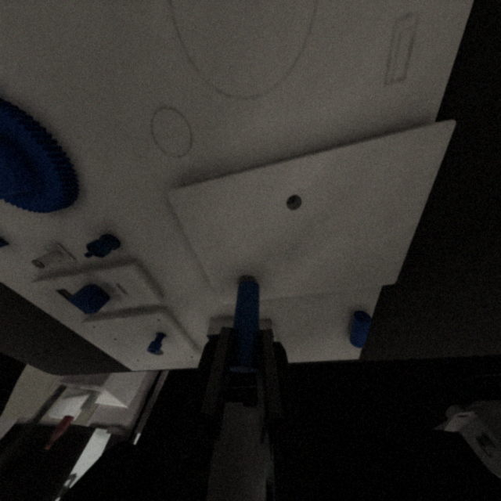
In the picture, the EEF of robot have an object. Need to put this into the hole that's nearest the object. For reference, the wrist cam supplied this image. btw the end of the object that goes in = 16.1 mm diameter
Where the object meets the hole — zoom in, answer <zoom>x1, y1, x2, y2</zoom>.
<zoom>140, 220, 310, 390</zoom>
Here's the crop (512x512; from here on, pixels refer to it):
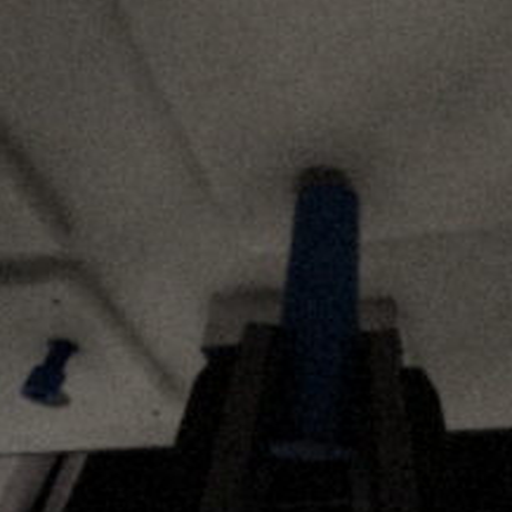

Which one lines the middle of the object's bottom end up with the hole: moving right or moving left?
Left

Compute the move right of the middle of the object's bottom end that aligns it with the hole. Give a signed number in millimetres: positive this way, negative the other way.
-1.7

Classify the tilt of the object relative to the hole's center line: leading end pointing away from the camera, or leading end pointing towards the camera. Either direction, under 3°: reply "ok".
Towards

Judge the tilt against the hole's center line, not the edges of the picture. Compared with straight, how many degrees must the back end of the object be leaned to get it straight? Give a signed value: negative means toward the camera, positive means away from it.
-10.0°

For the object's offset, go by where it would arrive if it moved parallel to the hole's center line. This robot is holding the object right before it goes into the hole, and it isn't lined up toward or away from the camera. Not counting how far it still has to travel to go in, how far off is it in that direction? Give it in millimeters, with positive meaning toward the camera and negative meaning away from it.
+8.5 mm

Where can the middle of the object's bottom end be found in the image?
(327, 199)

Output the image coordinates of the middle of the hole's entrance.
(322, 189)

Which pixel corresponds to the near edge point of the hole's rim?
(323, 166)

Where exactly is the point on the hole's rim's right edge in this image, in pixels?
(352, 191)

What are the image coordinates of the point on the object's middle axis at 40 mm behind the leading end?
(316, 383)

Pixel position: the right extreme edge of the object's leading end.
(359, 201)

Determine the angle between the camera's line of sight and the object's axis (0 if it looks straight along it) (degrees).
55.6°

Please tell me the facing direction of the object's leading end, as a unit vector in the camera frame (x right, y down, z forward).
[0.04, -0.67, 0.74]

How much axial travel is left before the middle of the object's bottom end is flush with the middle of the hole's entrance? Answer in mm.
12.2 mm

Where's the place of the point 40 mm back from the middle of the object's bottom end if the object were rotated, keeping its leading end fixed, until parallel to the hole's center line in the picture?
(316, 367)

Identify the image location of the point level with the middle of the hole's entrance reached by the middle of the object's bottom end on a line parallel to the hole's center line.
(330, 167)

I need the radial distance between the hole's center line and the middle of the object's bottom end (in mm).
8.6 mm
